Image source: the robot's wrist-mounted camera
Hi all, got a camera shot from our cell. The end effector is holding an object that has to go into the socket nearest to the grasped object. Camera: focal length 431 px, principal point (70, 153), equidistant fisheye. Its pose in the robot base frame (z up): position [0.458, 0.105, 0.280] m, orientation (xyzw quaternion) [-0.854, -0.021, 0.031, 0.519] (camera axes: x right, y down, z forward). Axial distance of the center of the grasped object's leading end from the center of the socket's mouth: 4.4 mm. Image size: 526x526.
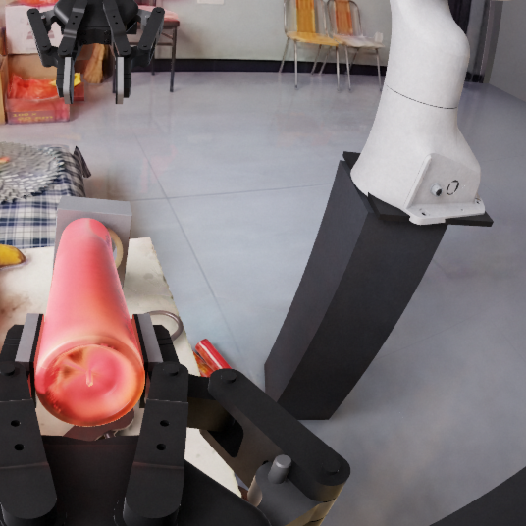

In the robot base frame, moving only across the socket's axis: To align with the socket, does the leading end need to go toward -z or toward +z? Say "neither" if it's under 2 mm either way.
-z
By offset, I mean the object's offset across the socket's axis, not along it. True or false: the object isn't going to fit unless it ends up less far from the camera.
False
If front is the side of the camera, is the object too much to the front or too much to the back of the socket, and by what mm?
Too much to the front, 10 mm.
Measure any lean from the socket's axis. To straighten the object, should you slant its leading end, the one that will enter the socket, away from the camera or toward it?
toward
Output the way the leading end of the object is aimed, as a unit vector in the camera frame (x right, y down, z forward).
[0.02, -0.05, 1.00]
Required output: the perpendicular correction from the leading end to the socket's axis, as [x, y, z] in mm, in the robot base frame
[3.6, -3.2, -9.6]
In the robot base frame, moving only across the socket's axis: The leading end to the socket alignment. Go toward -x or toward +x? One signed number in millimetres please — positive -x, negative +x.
-4
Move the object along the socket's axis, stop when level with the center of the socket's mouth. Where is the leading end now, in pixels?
(86, 239)
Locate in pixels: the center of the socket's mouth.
(90, 252)
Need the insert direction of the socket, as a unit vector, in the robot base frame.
[0.00, 0.95, -0.32]
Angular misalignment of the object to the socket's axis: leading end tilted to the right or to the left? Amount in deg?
3 deg left
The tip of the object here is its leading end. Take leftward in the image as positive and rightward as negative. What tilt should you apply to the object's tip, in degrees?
-3°
